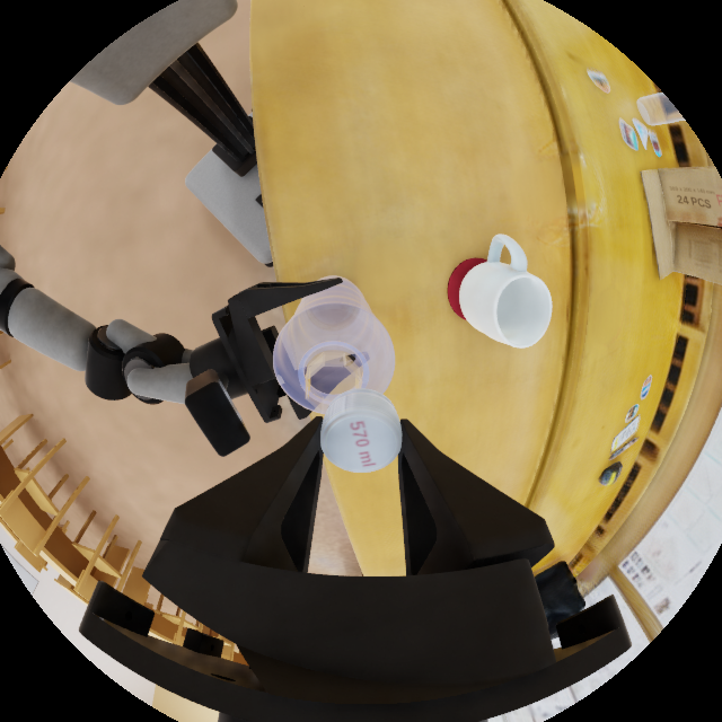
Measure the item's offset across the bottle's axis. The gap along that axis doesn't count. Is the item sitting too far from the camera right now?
Yes
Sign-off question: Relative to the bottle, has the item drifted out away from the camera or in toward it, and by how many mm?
Out away from the camera, 10.9 mm
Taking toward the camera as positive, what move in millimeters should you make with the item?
10.9 mm
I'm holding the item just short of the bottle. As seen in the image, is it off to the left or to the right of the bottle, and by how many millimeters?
To the right, 11.3 mm
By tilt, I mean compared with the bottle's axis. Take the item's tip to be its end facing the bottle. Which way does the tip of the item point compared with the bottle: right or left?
Right
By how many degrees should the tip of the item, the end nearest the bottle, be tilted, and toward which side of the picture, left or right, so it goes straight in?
6° to the left
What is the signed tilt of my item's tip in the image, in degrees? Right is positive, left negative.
6°
